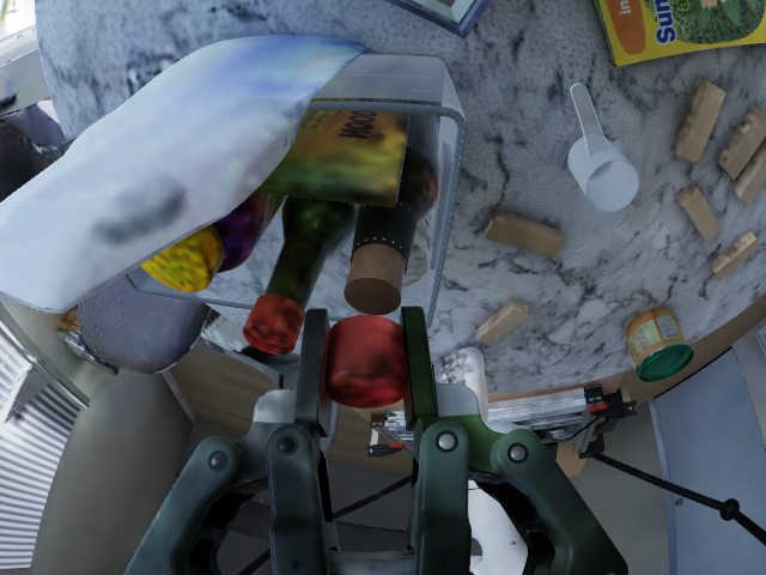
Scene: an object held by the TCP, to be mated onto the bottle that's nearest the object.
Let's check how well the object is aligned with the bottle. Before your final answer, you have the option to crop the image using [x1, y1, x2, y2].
[240, 240, 460, 460]
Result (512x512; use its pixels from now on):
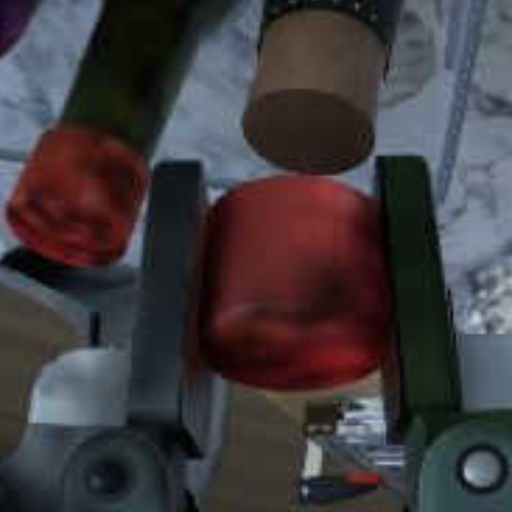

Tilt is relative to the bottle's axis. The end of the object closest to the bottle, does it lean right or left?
It leans left.

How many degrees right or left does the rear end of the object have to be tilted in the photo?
9° left.

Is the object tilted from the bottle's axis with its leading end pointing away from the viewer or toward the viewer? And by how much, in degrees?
3° away
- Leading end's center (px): (294, 229)
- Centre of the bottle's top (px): (307, 135)
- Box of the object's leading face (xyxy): [204, 172, 383, 276]
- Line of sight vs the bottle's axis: 50°
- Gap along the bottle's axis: 17.6 mm
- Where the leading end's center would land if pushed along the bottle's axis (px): (311, 136)
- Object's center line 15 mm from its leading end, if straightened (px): (276, 322)
